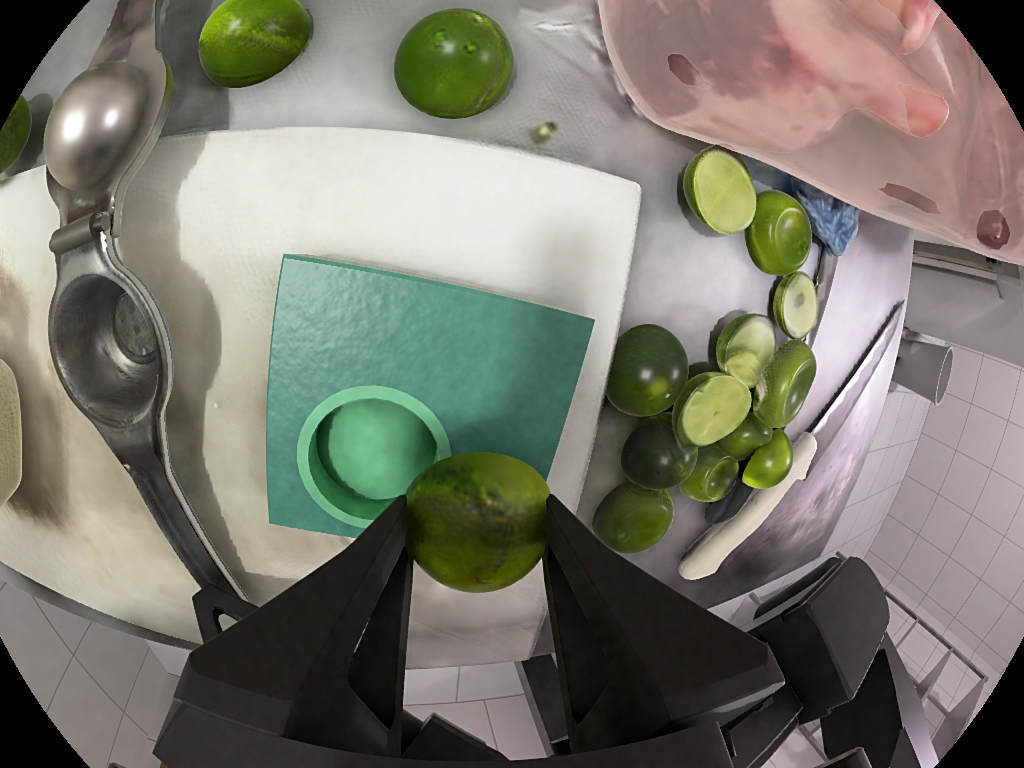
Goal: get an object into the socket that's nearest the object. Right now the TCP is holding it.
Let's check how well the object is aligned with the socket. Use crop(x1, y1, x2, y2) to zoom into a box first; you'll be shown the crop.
crop(120, 248, 640, 768)
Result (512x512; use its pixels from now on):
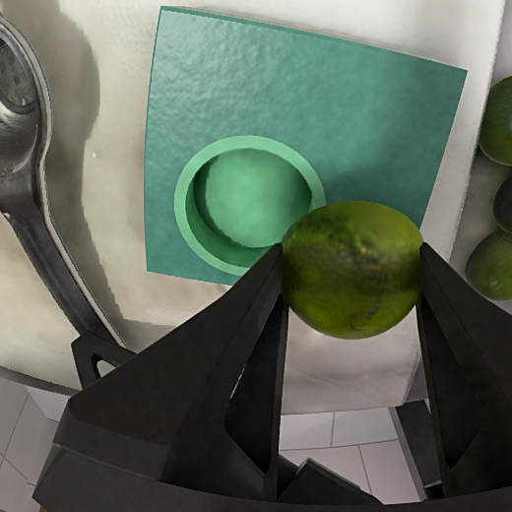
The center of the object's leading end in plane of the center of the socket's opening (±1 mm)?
No
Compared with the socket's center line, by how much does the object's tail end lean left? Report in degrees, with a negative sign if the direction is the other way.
+7
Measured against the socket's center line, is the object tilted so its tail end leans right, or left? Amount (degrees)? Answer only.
7° left
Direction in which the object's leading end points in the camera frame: [-0.12, -0.40, 0.91]
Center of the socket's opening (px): (249, 213)
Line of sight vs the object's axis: 43°
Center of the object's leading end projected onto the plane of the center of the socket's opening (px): (339, 222)
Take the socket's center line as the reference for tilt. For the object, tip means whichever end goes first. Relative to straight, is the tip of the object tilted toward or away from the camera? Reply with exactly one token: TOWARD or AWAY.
TOWARD
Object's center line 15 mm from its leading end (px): (354, 300)
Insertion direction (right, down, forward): [-0.24, -0.30, 0.92]
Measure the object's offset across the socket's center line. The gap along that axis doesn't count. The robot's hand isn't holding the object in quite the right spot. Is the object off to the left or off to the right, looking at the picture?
It's off to the right.
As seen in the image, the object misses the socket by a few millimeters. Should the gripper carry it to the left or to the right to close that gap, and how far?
To the left, 31.3 mm
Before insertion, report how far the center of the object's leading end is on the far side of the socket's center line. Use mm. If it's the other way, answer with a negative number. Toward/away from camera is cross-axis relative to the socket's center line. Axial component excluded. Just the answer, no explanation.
+5.9
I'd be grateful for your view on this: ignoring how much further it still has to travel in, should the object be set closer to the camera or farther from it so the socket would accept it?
closer
